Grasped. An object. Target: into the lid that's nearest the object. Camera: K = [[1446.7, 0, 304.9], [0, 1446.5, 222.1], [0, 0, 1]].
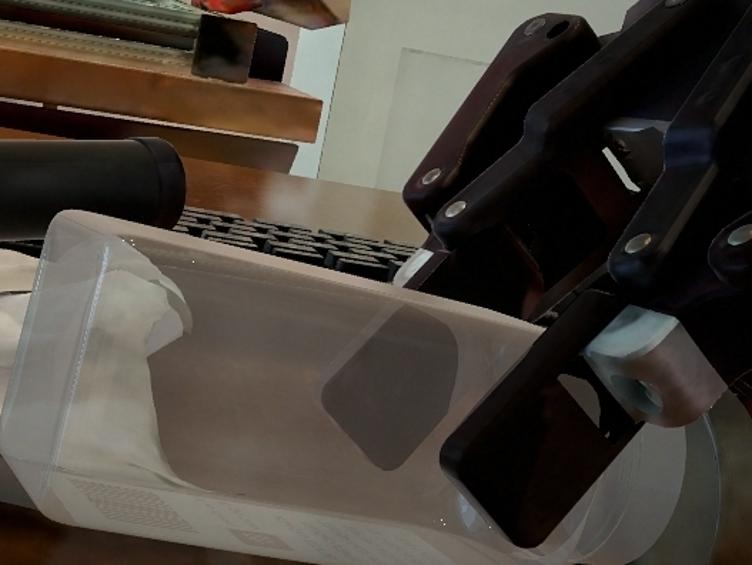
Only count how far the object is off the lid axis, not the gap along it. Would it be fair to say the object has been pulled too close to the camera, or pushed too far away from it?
pushed

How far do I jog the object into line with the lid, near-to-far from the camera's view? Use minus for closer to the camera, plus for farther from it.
-3.3 mm

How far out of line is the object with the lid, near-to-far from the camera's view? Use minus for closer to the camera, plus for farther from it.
+3.3 mm

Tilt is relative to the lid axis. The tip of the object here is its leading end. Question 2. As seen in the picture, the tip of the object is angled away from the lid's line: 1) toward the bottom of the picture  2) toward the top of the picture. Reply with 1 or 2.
1

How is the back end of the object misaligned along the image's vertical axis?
Tilted up

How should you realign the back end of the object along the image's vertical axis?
Tilt it down

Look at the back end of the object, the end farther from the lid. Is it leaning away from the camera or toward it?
Toward it

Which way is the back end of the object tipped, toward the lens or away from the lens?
Toward the lens

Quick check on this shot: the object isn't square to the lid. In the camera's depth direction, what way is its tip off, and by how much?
Away from the camera, 3°

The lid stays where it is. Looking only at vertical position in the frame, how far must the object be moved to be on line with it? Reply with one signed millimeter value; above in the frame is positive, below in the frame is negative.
-4.8 mm

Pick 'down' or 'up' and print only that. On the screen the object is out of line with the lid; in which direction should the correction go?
down

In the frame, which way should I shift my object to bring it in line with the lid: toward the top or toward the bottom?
bottom
